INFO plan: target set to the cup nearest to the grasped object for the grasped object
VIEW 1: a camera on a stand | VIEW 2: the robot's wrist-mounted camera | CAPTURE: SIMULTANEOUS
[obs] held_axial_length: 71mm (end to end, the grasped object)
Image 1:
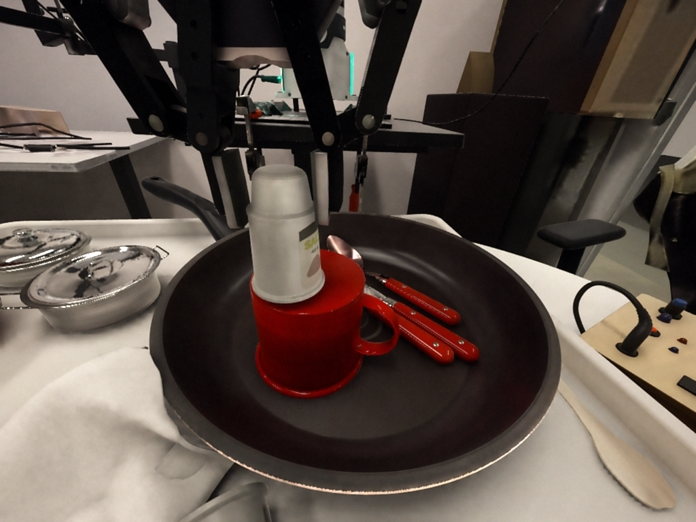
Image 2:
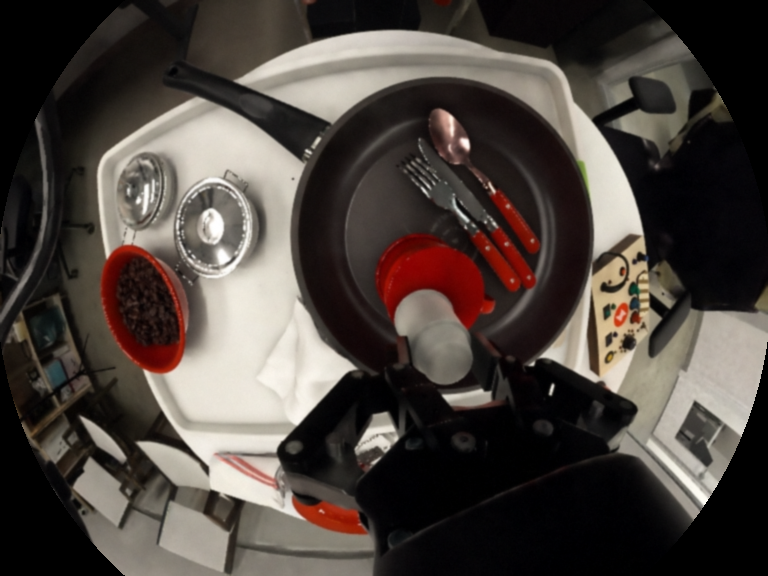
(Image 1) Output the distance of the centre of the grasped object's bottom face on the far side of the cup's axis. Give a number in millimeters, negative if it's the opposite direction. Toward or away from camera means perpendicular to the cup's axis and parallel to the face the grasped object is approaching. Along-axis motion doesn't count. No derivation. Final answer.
-12
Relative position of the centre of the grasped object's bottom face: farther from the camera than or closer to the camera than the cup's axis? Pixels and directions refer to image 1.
Closer
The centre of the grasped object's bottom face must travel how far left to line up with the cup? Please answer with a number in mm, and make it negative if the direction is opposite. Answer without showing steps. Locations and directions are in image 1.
-14
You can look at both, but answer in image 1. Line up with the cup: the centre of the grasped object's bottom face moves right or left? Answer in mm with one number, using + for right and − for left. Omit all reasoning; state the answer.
14
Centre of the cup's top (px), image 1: (309, 275)
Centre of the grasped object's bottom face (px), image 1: (289, 280)
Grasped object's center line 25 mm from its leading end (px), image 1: (286, 247)
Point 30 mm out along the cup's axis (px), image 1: (307, 237)
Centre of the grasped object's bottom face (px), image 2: (424, 318)
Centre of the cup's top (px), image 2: (437, 298)
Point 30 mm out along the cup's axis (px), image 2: (448, 311)
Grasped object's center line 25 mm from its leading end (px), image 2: (431, 331)
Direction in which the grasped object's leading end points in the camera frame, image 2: [-0.06, -0.26, 0.96]
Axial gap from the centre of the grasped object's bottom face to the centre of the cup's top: 5 mm
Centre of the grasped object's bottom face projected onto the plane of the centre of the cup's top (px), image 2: (422, 315)
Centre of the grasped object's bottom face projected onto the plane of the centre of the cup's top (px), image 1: (289, 286)
